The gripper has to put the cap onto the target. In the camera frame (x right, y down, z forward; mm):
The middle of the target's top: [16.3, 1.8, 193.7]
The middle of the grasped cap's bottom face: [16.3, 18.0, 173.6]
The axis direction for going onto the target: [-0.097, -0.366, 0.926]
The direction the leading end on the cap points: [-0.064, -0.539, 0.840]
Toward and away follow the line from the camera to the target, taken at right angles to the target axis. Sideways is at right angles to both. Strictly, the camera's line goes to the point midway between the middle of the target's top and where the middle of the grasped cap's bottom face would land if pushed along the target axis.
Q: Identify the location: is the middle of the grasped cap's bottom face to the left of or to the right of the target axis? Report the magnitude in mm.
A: left, 5 mm
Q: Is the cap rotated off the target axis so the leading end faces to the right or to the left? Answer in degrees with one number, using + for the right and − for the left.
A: 6
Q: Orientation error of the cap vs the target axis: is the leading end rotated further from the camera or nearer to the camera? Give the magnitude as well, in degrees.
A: nearer, 10°
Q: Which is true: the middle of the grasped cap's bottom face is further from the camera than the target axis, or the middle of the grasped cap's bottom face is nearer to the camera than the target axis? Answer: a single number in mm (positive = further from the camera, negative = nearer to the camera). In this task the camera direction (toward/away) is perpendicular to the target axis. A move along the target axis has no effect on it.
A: 6
